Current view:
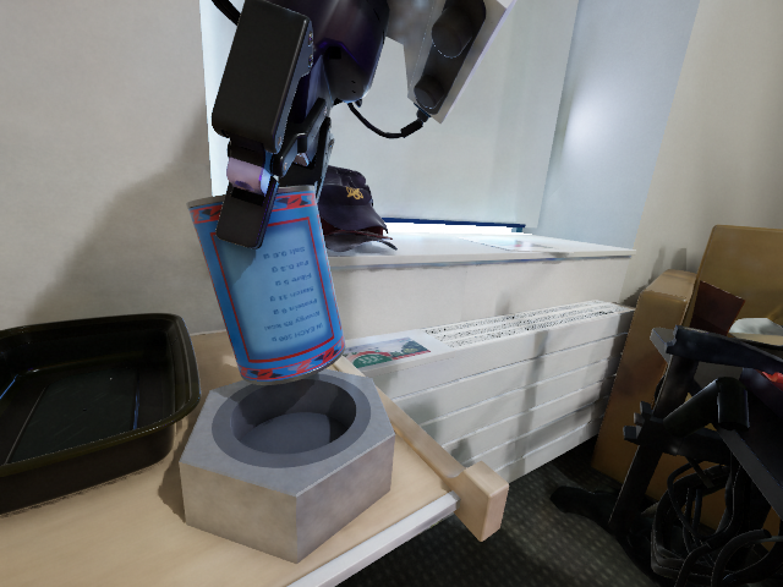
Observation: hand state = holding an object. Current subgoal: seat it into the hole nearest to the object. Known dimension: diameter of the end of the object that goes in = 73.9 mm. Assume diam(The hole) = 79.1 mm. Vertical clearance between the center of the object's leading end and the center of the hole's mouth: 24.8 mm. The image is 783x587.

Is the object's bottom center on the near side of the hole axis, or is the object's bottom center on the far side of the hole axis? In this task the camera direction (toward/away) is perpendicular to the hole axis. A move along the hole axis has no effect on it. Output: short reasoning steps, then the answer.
Bottom at (295, 356), hole at (296, 410)
Gap along the axis ≈ 24.8 mm
Pushed straight in, it lands at (295, 387)
Its miss has a component of 22.9 px to the far side
Scale that way ≈ 0.81 px/mm
Offset = 22.9 / 0.81 = 28.3 mm
=> Far side
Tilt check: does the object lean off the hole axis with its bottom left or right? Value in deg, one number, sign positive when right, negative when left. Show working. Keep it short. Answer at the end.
Bottom at (295, 356)
50 mm back along its center line: (278, 290)
If it were straight, that would be at (294, 289)
The difference has a component of 16.6 px left
At about 1.55 px/mm, that's 16.6 / 1.55 = 10.7 mm
Its upper end leans asin(10.7 / 50) = 12° that way, so its bottom points right
=> +12
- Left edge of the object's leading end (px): (241, 370)
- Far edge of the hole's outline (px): (296, 379)
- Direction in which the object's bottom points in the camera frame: [0.15, 0.95, 0.28]
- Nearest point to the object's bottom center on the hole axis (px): (296, 376)
